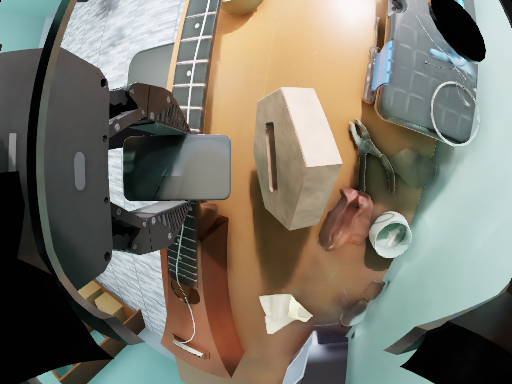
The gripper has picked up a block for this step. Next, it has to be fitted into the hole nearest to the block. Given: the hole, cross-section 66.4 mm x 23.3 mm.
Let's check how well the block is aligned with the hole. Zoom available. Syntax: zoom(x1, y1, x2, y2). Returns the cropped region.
zoom(90, 10, 350, 270)
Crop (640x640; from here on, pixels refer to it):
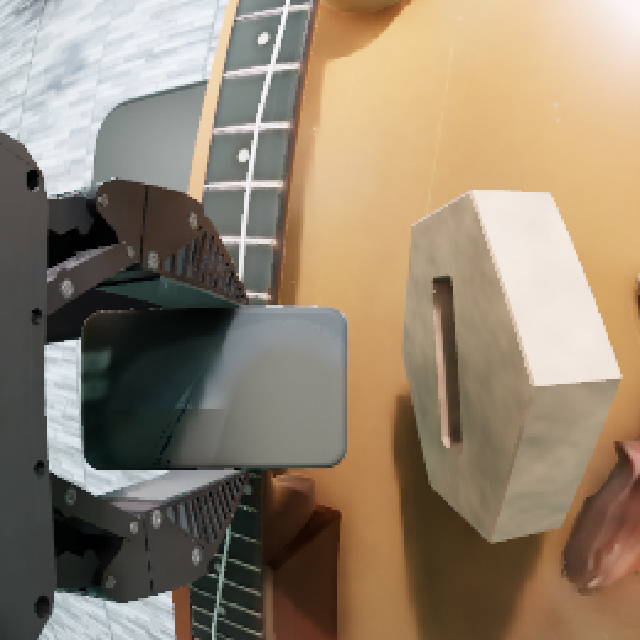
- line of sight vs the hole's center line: 70.9°
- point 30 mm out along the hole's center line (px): (367, 373)
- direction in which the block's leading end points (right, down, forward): [0.98, -0.01, 0.21]

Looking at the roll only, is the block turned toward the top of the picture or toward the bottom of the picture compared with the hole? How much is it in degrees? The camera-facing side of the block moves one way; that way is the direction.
7.0° up

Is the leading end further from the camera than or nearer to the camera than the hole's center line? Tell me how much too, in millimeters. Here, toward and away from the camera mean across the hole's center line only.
Unclear from this view: probably between 17 mm further and 29 mm further. A closer look or another angle would help.
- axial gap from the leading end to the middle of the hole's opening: 36 mm
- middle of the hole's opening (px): (446, 364)

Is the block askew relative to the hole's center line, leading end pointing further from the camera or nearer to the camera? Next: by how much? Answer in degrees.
2.7° nearer

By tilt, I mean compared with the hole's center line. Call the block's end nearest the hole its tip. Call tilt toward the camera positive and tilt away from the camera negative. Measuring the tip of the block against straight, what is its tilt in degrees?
+2.7°
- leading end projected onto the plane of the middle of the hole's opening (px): (433, 377)
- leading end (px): (345, 387)
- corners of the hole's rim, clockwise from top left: (431, 278), (451, 273), (462, 458), (442, 444)
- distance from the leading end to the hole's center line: 19 mm
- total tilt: 7.5°
